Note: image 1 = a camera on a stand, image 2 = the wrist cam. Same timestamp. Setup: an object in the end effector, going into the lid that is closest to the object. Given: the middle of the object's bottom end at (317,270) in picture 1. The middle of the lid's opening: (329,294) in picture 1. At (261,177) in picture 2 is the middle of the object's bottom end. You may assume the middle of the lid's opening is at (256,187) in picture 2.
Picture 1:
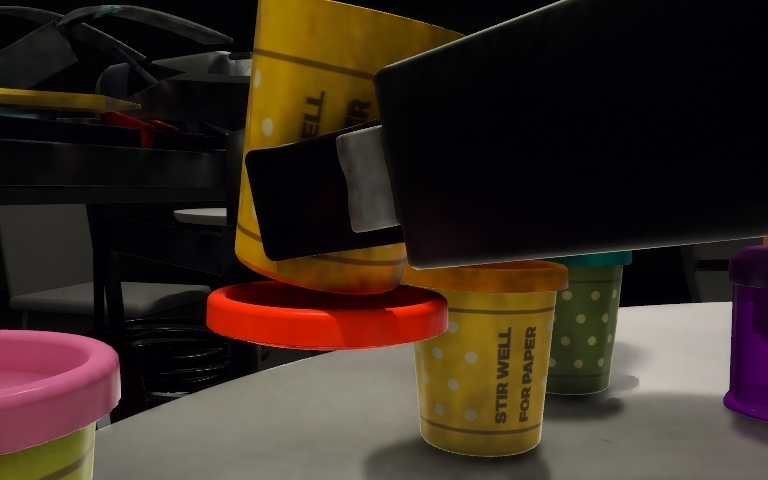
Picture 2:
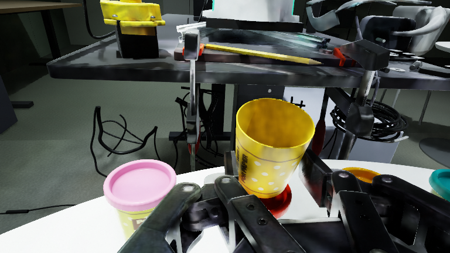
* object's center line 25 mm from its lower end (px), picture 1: (340,159)
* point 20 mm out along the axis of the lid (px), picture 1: (330,201)
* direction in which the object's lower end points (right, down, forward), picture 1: [-0.21, 0.96, 0.19]
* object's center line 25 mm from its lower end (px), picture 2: (266,154)
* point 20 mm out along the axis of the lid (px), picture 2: (259,165)
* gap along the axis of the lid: 0.5 cm
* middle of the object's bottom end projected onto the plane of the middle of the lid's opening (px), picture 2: (260,182)
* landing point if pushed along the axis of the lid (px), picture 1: (317,290)
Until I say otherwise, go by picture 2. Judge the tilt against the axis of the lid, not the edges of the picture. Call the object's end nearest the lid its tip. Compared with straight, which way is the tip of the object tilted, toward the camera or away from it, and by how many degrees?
Away from the camera, 13°
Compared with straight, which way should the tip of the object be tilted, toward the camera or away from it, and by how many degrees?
Toward the camera, 13°
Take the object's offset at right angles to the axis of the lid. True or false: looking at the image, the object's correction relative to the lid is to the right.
False
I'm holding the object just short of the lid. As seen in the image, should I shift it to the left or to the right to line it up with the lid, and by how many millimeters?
To the left, 2 mm
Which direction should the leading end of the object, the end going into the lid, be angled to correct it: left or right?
right
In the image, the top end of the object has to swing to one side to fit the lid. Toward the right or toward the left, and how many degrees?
Toward the left, 3°
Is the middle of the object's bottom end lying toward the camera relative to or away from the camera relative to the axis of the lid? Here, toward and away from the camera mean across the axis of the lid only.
away
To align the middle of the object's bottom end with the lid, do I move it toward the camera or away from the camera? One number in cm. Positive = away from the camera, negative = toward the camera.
-0.7
